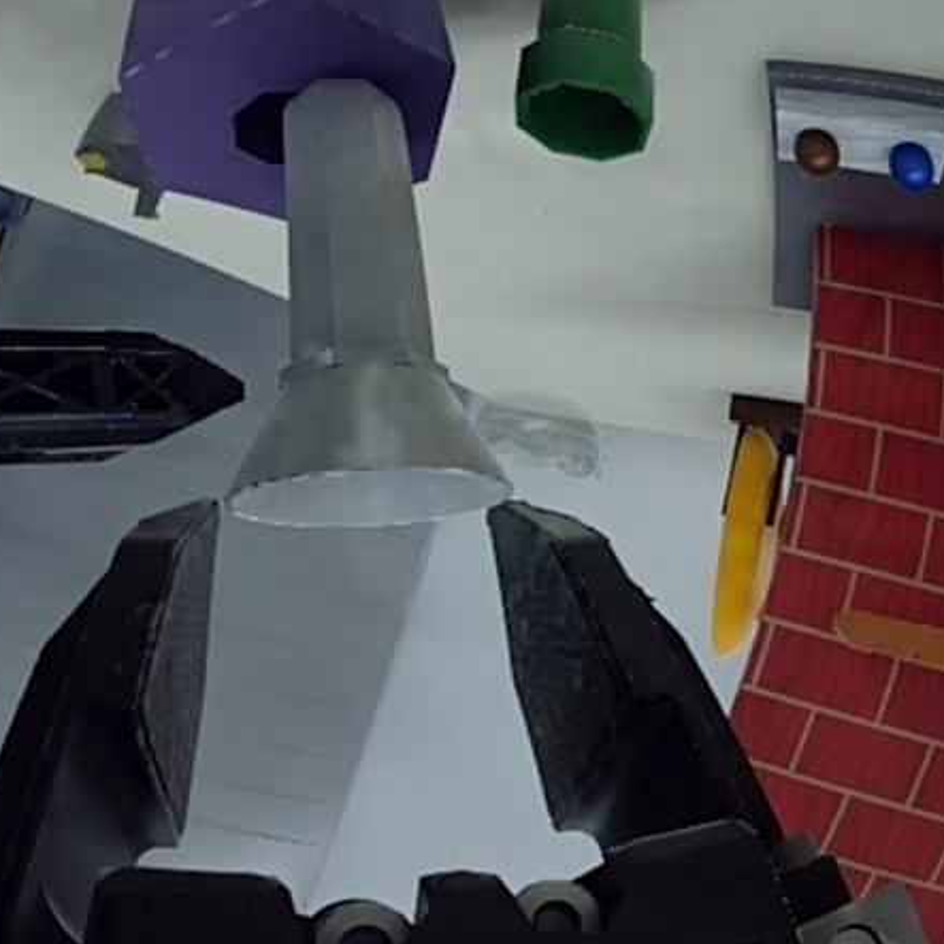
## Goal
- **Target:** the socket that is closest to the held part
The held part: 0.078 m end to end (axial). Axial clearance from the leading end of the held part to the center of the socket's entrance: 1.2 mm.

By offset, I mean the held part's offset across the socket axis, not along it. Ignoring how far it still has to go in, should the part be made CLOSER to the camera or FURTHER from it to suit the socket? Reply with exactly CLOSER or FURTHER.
FURTHER

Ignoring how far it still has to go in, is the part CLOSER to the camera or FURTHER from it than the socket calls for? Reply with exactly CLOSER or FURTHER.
CLOSER

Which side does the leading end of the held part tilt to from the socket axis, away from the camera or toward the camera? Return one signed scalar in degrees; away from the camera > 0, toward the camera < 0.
1
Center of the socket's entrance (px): [289, 130]
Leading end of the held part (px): [340, 114]
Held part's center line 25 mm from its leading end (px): [349, 210]
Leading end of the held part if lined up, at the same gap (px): [289, 134]
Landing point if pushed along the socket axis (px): [339, 110]
